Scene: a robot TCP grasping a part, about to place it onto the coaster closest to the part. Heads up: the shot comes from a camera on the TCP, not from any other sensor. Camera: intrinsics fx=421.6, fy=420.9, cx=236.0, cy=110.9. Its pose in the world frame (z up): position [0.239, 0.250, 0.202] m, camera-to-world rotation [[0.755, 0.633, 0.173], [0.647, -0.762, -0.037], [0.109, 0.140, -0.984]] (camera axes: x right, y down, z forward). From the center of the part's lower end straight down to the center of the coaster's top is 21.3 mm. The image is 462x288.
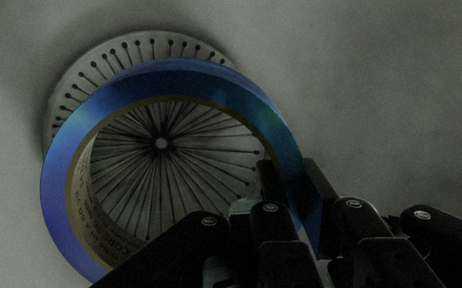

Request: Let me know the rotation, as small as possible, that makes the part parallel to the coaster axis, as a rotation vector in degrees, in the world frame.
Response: [-9, -4, 0]
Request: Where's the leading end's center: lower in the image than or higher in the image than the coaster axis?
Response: Lower
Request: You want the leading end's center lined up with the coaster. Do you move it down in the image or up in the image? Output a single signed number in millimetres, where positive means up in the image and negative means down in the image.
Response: 7.8
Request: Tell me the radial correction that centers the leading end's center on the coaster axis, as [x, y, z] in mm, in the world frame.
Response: [-13.9, -1.7, 0.0]
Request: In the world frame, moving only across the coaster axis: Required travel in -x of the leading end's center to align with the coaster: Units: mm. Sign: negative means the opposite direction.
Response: 13.9
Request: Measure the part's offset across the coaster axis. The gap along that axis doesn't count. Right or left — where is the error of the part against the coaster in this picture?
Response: Right
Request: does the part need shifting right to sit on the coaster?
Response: no
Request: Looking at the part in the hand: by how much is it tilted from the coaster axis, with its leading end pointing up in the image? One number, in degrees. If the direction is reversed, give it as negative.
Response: 9
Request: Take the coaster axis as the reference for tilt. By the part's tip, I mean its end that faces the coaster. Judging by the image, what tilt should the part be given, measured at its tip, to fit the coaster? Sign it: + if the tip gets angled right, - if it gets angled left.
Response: -2°
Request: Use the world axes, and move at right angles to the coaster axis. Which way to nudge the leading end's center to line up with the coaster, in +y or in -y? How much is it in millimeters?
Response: 1.7 mm -y
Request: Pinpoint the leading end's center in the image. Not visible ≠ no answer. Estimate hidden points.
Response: [180, 171]
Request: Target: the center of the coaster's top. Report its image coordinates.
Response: [156, 142]
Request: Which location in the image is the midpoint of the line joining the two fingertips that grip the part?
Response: [284, 180]
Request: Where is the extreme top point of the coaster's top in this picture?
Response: [153, 29]
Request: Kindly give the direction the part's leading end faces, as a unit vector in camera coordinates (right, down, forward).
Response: [-0.06, -0.30, 0.95]
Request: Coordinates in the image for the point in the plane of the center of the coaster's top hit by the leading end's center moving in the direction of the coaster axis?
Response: [181, 158]
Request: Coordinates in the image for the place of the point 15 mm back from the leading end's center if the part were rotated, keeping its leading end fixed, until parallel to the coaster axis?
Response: [180, 181]
